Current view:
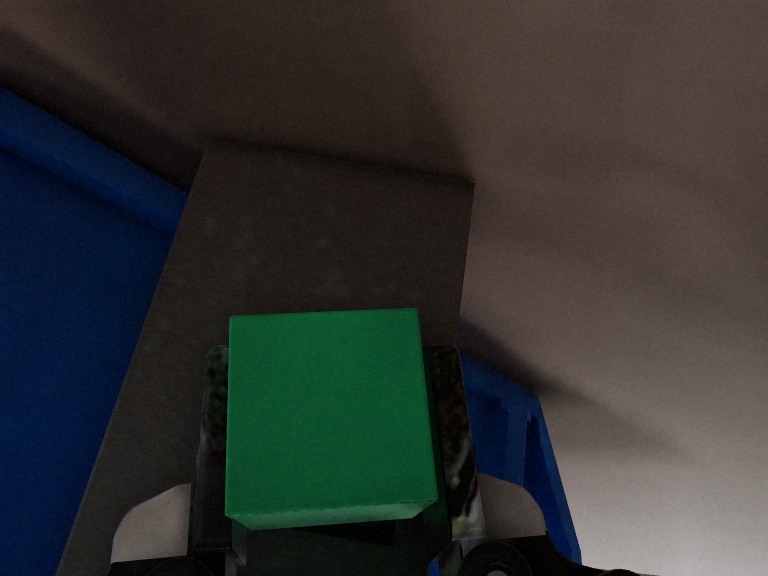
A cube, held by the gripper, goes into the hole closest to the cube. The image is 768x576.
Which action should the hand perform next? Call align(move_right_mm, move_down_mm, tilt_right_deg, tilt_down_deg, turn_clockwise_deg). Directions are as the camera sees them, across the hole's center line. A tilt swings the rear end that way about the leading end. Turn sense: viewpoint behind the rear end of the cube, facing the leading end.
align(-0.3, -0.1, -1, 0, 14)
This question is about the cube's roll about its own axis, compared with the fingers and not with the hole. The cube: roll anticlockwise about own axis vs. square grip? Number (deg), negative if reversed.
1
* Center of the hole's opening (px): (328, 447)
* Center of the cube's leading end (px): (329, 442)
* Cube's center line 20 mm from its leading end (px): (329, 422)
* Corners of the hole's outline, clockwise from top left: (268, 358), (418, 384), (395, 547), (228, 517)
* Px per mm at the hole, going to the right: 4.2
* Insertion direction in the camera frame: [-0.06, 0.42, 0.90]
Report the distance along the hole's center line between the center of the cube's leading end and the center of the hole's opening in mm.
Can't tell exactly from nearly end-on: about 0 to 15 mm. A side view would settle it.
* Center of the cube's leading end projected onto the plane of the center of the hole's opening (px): (329, 447)
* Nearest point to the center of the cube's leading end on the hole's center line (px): (328, 441)
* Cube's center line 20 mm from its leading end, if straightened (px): (327, 421)
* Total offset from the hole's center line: 0.3 mm
